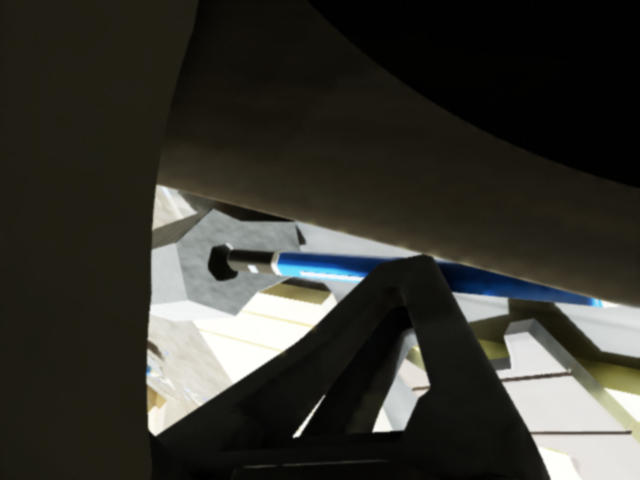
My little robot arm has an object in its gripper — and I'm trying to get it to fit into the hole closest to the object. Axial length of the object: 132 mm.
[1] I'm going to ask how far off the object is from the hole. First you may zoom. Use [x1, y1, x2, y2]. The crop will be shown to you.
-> [170, 190, 300, 320]
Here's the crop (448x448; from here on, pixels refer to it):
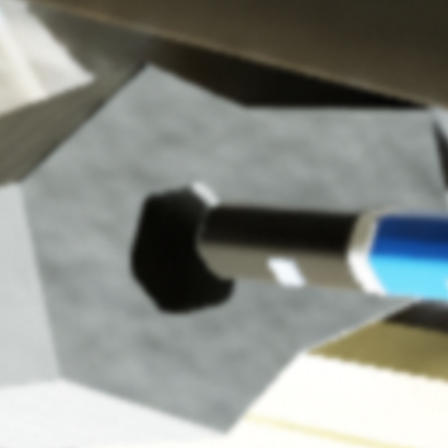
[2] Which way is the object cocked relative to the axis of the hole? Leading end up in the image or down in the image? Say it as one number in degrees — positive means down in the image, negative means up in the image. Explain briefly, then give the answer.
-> Leading end at (219, 237)
20 mm back along its center line: (357, 248)
If it were straight, that would be at (333, 213)
The difference has a component of 39.6 px down in the image
At about 10.95 px/mm, that's 39.6 / 10.95 = 3.6 mm
Its tail end leans asin(3.6 / 20) = 10° that way, so its leading end points up in the image
So: -10
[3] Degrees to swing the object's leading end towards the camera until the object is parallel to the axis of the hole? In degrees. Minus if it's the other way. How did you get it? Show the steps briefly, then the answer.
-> Leading end at (219, 237)
20 mm back along its center line: (357, 248)
If it were straight, that would be at (333, 213)
The difference has a component of 19.7 px farther from the camera
At about 9.02 px/mm, that's 19.7 / 9.02 = 2.2 mm
Its tail end leans asin(2.2 / 20) = 6° that way, so its leading end points closer to the camera
So: -6
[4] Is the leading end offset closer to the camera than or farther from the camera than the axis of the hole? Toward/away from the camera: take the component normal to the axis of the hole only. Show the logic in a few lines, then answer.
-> Leading end at (219, 237), hole at (187, 249)
Gap along the axis ≈ 9.2 mm
Pushed straight in, it lands at (173, 247)
Its miss has a component of 13.3 px closer to the camera
Scale that way ≈ 8.58 px/mm
Offset = 13.3 / 8.58 = 1.6 mm
So: Closer
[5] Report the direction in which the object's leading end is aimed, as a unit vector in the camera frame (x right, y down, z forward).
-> [-0.73, -0.03, 0.68]
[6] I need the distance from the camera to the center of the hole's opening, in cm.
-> 21.2 cm
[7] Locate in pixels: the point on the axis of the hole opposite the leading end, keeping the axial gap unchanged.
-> (234, 240)
